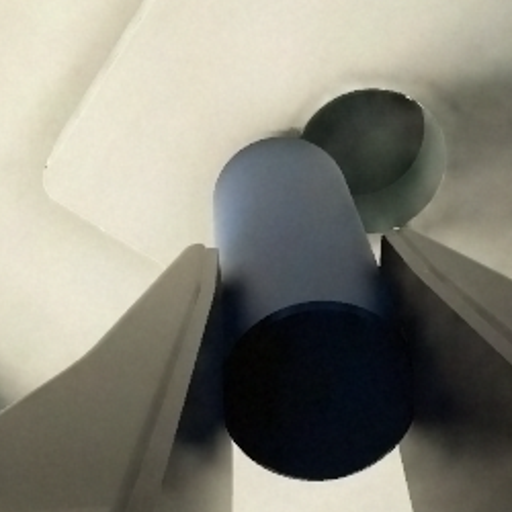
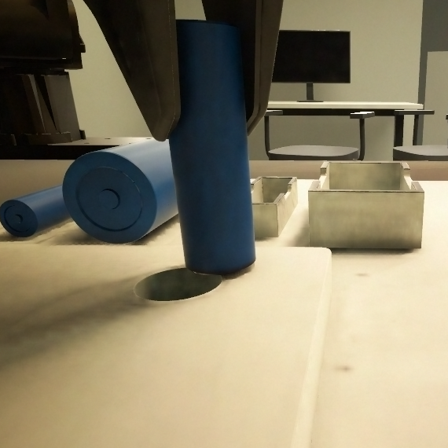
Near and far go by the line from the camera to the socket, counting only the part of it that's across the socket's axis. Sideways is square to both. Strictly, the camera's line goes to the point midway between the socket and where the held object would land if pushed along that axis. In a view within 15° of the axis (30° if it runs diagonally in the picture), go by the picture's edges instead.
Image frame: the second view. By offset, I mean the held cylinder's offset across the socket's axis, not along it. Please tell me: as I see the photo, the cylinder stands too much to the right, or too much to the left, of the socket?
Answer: Too much to the right
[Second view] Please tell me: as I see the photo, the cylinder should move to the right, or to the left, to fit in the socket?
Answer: To the left
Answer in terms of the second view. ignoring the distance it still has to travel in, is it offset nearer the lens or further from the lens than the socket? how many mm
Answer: further from the lens, 6.3 mm
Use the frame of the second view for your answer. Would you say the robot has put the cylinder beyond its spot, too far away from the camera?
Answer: Yes
